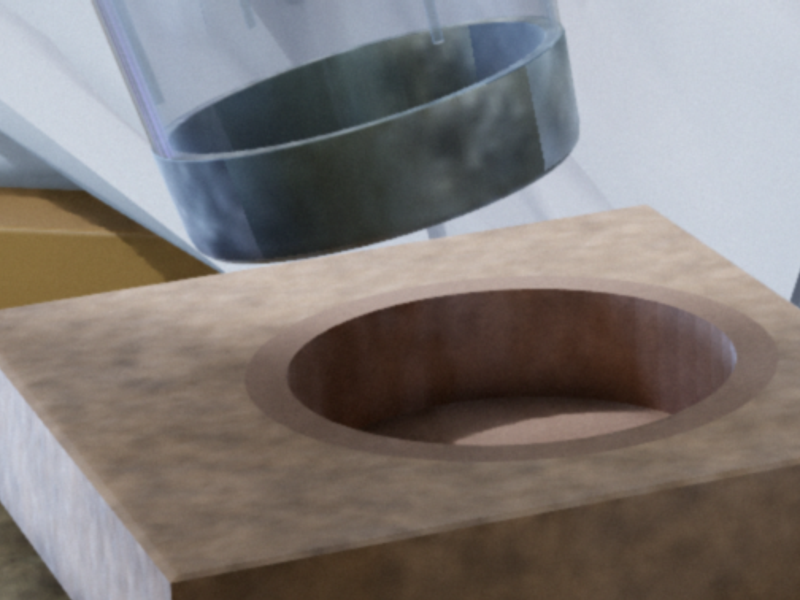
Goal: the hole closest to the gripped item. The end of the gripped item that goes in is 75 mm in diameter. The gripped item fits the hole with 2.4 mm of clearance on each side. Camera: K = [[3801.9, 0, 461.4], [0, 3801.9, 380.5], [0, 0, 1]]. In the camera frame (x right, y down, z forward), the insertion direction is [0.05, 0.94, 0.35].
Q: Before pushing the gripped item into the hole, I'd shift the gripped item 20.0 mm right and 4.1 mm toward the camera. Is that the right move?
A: Not yet. Swing the gripped item's top 13.1° right and 4.5° toward the camera, pivoting on its lower end. Then make that move, and guide it straight in.

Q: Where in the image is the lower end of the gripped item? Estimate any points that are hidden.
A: [389, 197]

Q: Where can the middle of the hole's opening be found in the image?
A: [511, 362]

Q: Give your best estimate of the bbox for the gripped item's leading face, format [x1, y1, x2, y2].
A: [199, 129, 580, 269]

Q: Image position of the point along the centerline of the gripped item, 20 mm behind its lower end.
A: [357, 89]

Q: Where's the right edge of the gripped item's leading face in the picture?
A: [580, 143]

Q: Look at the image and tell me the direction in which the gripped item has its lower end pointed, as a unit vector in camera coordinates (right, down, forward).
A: [0.27, 0.92, 0.27]

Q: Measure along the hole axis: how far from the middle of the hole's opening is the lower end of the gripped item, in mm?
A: 30.6 mm

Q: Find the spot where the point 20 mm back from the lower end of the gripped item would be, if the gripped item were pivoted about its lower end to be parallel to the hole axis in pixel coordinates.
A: [383, 87]

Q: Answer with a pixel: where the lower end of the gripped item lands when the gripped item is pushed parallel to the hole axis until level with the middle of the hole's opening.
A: [398, 360]

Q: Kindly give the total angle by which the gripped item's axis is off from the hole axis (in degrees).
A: 13.8
